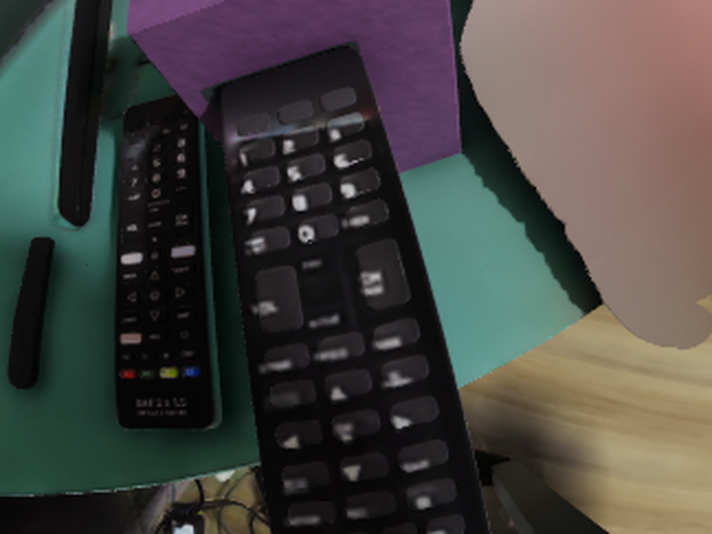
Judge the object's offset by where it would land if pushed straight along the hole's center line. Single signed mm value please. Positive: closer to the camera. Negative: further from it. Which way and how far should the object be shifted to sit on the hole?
-2
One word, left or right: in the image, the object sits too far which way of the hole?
right
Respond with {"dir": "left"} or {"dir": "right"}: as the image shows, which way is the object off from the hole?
{"dir": "right"}
